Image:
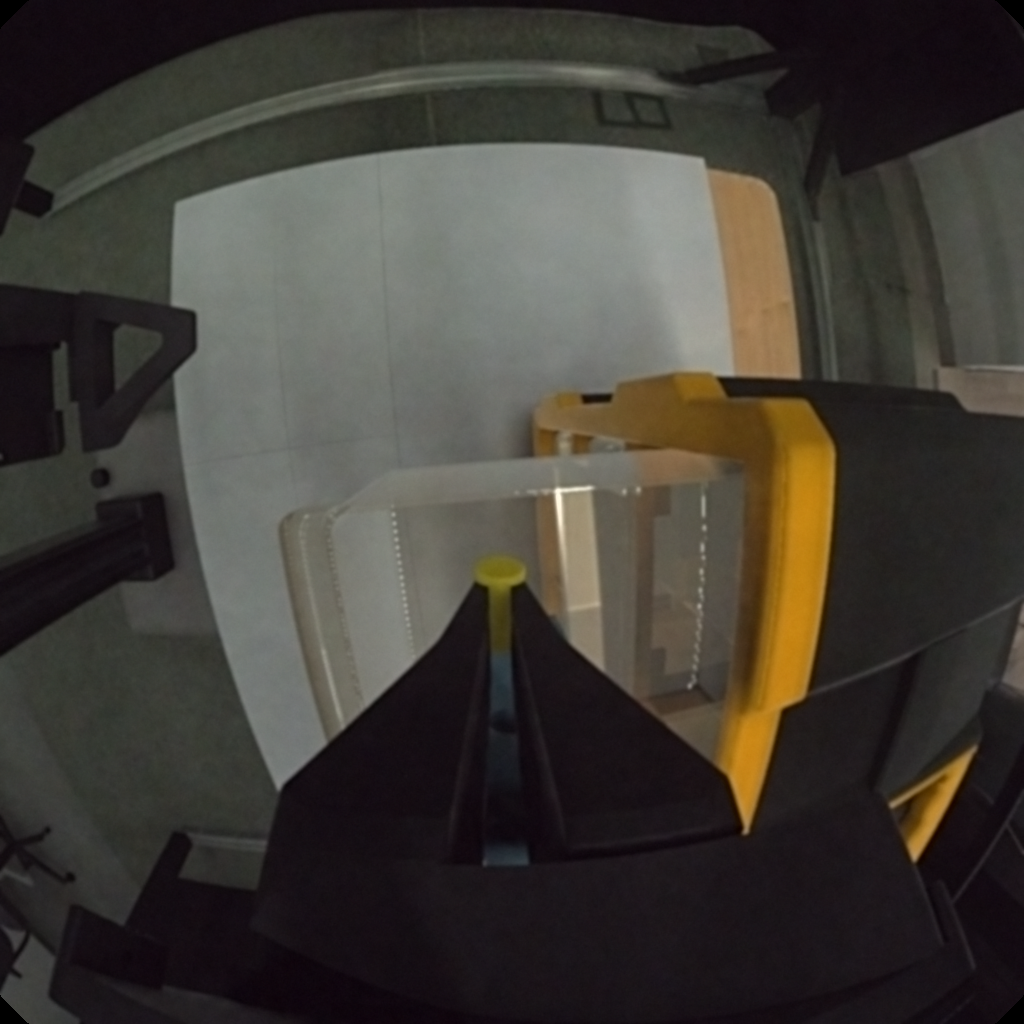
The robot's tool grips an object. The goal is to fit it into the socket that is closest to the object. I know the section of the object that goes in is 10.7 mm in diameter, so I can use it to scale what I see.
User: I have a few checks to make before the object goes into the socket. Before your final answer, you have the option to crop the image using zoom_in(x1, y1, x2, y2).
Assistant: zoom_in(390, 550, 670, 830)
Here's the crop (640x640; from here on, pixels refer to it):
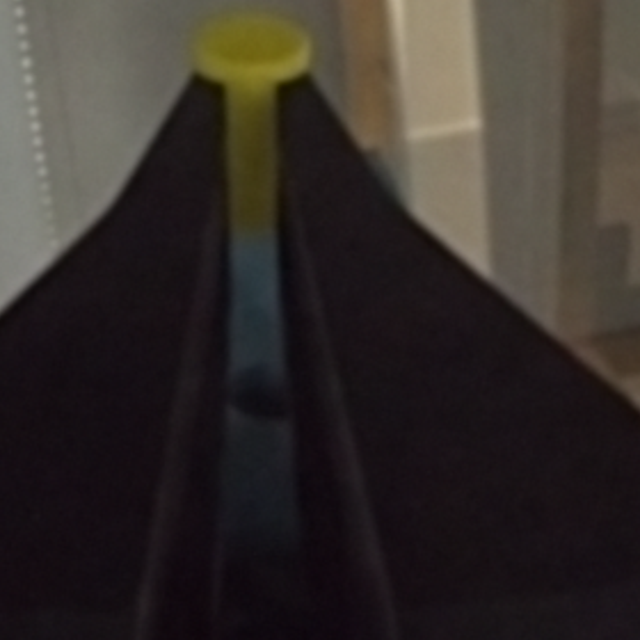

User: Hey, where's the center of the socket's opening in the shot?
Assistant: (275,389)

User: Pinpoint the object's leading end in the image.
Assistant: (246,228)

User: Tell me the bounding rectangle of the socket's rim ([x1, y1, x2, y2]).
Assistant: [225, 361, 325, 420]

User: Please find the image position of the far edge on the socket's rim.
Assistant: (273,361)

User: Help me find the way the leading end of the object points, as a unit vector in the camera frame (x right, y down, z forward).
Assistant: [-0.03, 0.93, 0.37]

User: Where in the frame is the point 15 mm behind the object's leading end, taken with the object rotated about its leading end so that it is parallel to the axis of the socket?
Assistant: (239,103)

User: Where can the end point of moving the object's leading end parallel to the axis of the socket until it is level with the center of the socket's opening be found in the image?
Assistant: (255,383)

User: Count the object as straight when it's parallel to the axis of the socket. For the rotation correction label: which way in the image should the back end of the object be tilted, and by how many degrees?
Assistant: Left, 3.9°

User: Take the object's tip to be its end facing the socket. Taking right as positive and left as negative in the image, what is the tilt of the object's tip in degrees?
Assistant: -3.9°

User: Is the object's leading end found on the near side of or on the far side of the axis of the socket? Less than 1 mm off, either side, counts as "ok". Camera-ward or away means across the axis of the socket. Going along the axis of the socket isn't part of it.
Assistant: Far side

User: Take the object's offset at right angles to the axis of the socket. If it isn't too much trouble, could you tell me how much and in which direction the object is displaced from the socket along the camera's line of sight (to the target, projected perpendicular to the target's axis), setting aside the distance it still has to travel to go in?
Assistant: 1.6 mm away from the camera

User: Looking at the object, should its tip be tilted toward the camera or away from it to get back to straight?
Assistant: toward

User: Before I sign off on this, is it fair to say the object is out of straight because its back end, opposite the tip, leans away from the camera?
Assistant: No

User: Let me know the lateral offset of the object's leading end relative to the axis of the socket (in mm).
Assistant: 2.8 mm
